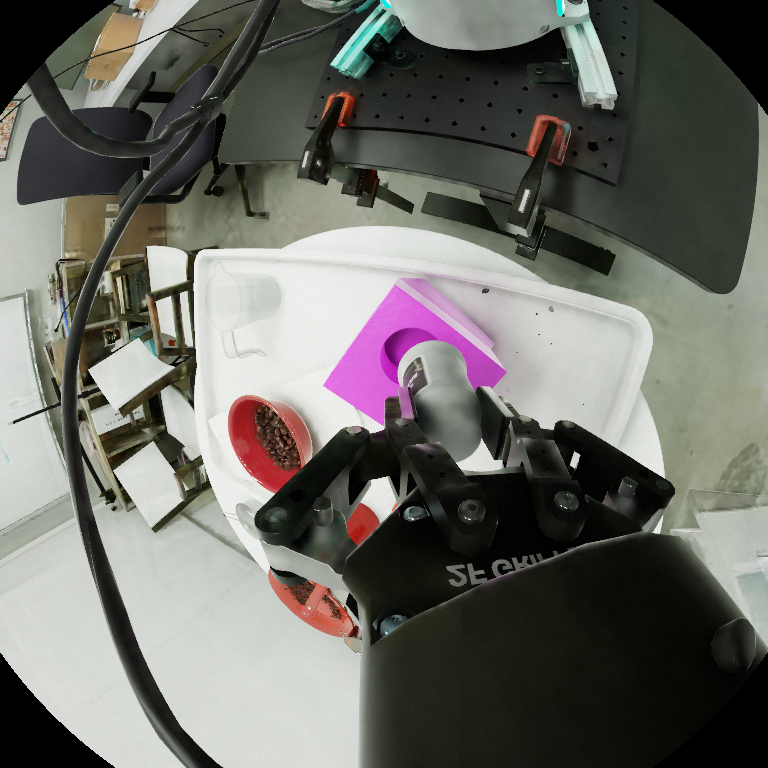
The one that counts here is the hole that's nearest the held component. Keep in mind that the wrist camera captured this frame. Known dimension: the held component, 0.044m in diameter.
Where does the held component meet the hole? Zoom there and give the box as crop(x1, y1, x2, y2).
crop(330, 280, 510, 460)
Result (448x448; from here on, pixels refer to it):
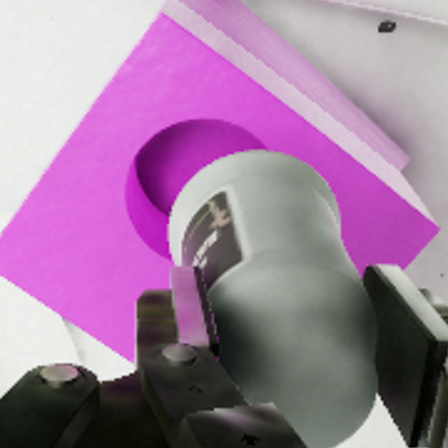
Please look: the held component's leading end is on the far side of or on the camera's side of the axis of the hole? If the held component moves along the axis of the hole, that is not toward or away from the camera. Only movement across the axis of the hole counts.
camera's side
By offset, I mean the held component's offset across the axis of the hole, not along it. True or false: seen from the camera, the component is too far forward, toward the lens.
True
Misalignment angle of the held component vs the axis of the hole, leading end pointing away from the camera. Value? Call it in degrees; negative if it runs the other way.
-6.8
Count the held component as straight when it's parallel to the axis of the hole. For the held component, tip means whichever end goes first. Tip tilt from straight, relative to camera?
6.8° toward the camera.
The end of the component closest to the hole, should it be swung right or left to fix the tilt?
It should be swung right.
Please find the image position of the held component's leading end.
(254, 228)
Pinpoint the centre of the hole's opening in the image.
(204, 195)
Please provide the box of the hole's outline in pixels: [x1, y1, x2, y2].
[125, 118, 282, 267]
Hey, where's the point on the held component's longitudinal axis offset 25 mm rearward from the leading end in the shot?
(269, 279)
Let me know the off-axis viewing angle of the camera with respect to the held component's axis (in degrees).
29.2
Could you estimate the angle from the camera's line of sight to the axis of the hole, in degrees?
19.2
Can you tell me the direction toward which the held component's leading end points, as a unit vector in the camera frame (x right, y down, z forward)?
[-0.01, -0.50, 0.87]
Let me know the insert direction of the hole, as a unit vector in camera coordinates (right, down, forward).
[0.08, -0.40, 0.91]
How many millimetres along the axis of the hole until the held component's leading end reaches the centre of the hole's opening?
34.7 mm
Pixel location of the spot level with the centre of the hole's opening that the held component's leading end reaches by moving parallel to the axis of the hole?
(247, 185)
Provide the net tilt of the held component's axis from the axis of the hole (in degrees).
8.4
